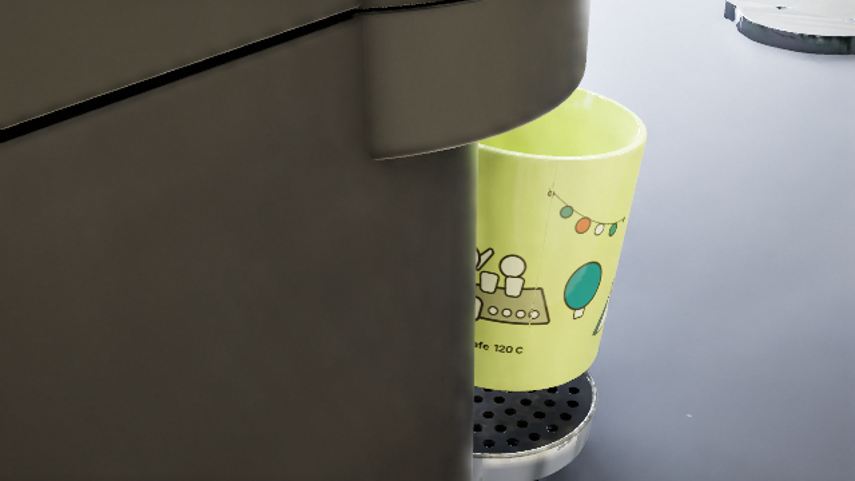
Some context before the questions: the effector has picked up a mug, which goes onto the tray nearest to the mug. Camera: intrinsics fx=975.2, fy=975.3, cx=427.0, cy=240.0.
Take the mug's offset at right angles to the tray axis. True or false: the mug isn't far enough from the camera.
False
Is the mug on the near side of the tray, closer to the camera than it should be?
No
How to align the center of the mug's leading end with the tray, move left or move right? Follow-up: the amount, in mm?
4.5 mm left
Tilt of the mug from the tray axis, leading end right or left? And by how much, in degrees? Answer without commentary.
6° left
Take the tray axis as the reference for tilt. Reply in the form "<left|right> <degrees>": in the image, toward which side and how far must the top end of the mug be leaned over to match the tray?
left 6
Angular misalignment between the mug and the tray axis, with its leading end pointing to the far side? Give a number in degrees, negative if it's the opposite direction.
-1
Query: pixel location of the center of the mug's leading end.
(496, 331)
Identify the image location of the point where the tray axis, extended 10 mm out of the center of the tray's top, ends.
(484, 371)
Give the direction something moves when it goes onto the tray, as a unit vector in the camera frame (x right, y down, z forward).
[0.01, 0.88, 0.48]
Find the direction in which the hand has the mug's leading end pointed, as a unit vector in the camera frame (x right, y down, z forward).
[-0.10, 0.88, 0.46]
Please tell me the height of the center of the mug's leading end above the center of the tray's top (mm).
23.4
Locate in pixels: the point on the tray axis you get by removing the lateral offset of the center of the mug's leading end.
(485, 343)
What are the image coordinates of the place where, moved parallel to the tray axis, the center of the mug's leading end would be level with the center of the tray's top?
(495, 377)
